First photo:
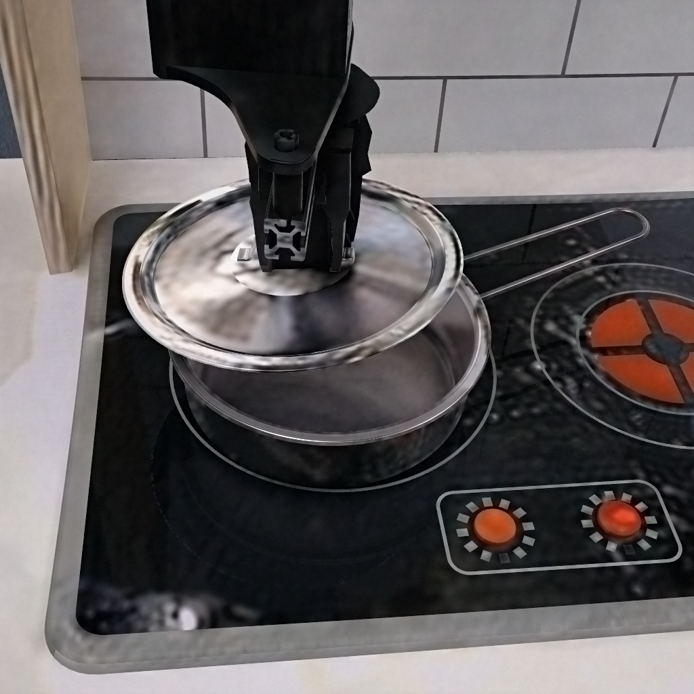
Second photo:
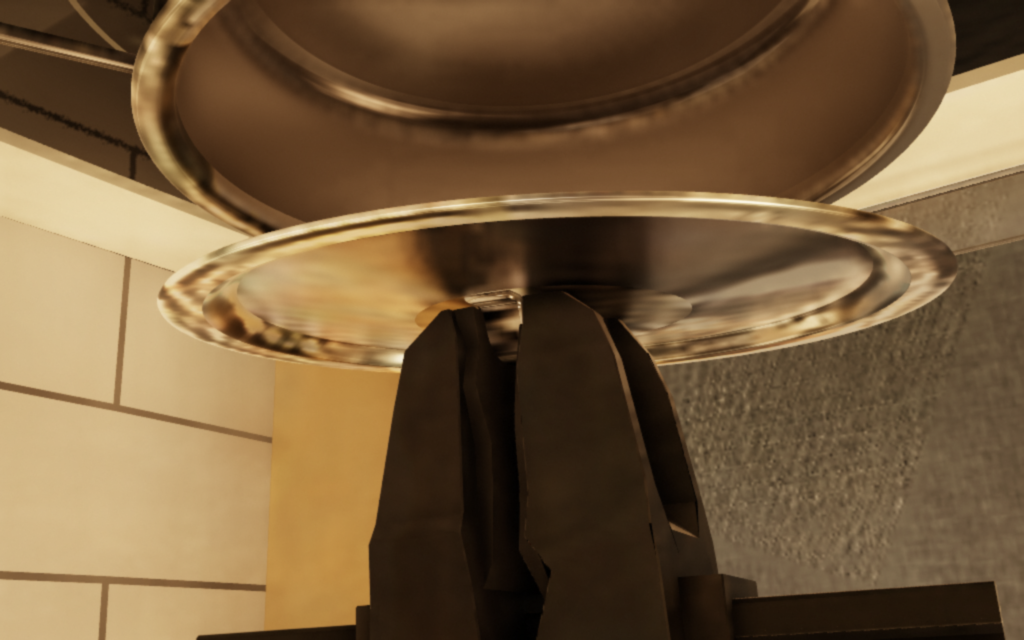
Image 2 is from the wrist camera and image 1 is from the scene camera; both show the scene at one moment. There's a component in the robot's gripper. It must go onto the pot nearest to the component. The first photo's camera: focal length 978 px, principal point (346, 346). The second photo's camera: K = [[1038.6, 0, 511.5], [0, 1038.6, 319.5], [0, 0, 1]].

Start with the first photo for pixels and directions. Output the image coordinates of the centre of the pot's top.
(329, 317)
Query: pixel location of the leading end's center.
(293, 266)
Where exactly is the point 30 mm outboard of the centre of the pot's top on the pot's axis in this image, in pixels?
(332, 239)
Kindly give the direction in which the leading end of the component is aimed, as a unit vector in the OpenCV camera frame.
[0.05, 0.76, 0.65]
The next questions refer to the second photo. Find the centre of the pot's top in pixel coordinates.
(542, 148)
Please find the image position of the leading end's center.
(552, 294)
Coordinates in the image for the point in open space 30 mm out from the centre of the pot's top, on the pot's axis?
(557, 376)
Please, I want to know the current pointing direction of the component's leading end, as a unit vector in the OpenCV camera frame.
[-0.03, -0.98, 0.20]
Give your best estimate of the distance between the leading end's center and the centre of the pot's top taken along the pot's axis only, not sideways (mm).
15 mm
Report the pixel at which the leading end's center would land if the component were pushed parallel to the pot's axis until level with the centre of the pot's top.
(545, 190)
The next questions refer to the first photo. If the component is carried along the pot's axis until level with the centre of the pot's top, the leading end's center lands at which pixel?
(292, 305)
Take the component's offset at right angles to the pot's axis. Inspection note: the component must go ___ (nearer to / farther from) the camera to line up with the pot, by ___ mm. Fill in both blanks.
Nearer to, 5 mm
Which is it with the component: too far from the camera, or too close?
Too far from the camera, 5 mm.
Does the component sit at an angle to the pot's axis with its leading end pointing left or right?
right
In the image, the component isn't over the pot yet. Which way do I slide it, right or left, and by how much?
Right, 11 mm
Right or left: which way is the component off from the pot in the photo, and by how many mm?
Left, 11 mm
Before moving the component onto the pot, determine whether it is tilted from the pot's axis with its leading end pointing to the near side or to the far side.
near side
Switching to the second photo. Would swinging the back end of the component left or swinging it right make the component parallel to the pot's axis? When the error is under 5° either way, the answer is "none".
none
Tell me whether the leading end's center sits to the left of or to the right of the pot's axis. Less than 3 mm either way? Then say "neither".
neither
